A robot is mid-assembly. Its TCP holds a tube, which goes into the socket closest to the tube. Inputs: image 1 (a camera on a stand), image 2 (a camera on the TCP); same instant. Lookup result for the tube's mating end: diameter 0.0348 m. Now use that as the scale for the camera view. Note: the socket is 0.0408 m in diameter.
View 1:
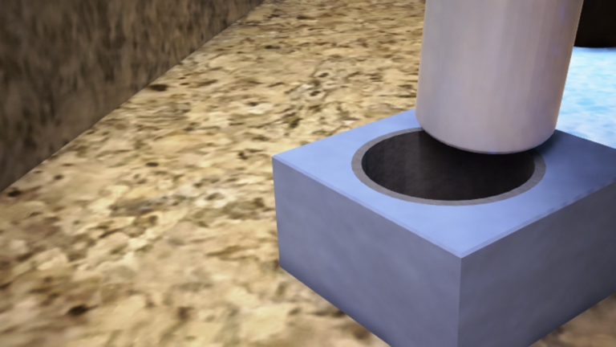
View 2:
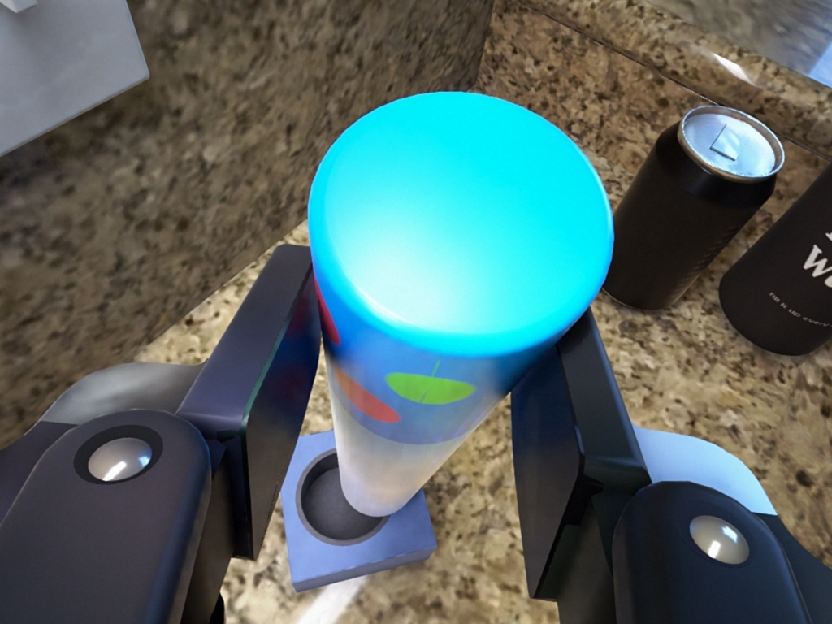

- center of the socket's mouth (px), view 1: [446, 161]
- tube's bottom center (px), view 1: [483, 119]
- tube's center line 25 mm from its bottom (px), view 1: [497, 25]
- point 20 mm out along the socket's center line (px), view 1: [449, 81]
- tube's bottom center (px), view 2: [378, 477]
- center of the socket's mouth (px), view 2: [345, 493]
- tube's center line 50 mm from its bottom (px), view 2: [382, 459]
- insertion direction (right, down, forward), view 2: [-0.11, 0.54, 0.84]
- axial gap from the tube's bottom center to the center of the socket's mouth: 5.6 mm
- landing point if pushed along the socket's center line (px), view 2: [377, 480]
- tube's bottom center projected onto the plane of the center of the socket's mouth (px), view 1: [482, 140]
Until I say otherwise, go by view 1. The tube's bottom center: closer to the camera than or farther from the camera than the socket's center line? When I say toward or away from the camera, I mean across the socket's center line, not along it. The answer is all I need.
farther
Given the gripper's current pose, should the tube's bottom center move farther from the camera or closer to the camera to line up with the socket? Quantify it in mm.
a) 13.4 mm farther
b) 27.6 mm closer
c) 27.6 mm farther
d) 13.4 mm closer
d
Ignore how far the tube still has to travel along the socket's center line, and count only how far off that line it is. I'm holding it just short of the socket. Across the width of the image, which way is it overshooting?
To the right.
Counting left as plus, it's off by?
-8.4 mm
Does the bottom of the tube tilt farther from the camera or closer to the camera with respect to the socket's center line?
farther
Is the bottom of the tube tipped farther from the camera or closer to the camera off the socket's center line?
farther
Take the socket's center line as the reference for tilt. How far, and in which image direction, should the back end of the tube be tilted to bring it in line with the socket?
4° to the left
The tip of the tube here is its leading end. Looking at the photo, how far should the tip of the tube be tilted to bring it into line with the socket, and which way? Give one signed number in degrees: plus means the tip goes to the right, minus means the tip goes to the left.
4°
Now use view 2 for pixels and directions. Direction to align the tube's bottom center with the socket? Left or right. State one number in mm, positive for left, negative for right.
+14.1
